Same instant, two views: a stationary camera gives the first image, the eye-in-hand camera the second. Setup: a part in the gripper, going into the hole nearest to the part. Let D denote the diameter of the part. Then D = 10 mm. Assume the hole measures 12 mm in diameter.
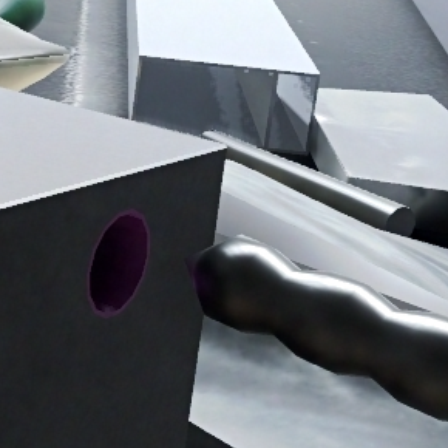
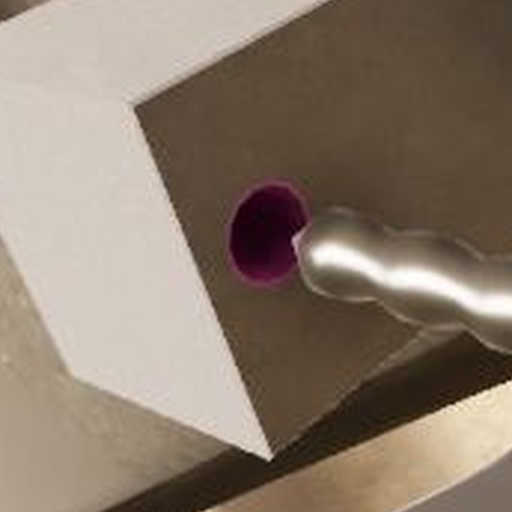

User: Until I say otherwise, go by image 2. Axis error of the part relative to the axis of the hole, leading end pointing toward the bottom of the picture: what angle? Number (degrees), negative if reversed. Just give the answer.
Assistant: -1
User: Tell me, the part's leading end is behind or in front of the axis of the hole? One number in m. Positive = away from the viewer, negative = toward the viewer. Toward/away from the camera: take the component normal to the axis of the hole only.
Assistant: -0.003
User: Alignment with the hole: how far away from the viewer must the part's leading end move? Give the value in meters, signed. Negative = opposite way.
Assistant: 0.003
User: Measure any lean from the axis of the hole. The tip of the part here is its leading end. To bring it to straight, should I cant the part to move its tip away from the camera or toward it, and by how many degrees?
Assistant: Tip away from the camera, 6°
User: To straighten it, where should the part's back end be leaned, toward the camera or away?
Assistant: It should be leaned toward the camera.
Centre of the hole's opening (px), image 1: [119, 263]
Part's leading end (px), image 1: [183, 258]
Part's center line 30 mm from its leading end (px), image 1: [421, 359]
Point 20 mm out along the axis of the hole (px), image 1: [273, 313]
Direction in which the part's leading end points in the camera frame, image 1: [-0.72, -0.31, 0.62]
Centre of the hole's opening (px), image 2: [269, 234]
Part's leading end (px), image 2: [291, 238]
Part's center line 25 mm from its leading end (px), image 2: [467, 291]
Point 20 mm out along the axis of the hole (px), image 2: [389, 266]
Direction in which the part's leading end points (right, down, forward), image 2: [-0.84, -0.25, 0.48]
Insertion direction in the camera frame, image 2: [-0.80, -0.22, 0.56]
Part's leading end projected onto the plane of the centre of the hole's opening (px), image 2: [251, 228]
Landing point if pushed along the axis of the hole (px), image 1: [131, 242]
